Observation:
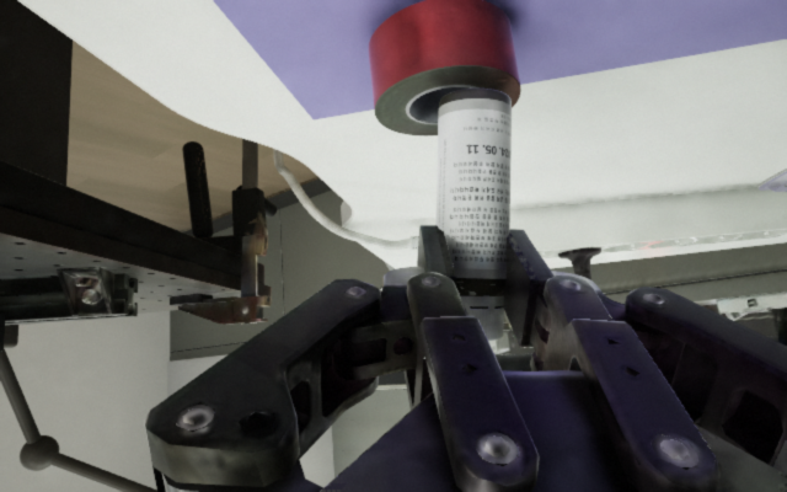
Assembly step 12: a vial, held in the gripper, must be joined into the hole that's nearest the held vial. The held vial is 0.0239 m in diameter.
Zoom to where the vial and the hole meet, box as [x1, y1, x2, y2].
[290, 0, 730, 440]
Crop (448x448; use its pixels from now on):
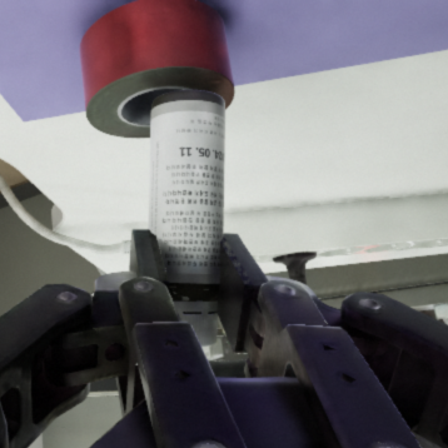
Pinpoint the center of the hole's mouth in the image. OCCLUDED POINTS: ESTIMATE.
(159, 108)
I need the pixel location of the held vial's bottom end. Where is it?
(188, 100)
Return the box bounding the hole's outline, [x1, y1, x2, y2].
[121, 88, 197, 125]
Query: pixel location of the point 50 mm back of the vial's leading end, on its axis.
(184, 254)
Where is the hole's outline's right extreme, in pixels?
(198, 101)
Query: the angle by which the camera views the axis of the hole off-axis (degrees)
64 deg
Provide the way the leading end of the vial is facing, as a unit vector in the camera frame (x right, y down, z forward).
[0.03, -1.00, 0.04]
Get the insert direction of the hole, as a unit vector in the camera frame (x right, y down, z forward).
[-0.09, -0.98, 0.19]
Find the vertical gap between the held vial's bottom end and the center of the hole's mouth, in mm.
4 mm
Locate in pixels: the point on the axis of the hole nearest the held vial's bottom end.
(161, 119)
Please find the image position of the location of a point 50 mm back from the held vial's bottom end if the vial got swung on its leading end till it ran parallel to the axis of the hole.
(207, 251)
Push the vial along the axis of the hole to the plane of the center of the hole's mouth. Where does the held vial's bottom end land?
(186, 88)
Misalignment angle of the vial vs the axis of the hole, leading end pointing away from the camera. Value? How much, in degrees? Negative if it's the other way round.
-8
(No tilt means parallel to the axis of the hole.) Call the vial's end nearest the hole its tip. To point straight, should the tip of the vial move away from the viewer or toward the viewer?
away
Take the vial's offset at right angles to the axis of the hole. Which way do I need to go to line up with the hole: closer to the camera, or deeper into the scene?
Deeper into the scene.
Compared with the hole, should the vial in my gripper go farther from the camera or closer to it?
It should go farther from the camera.
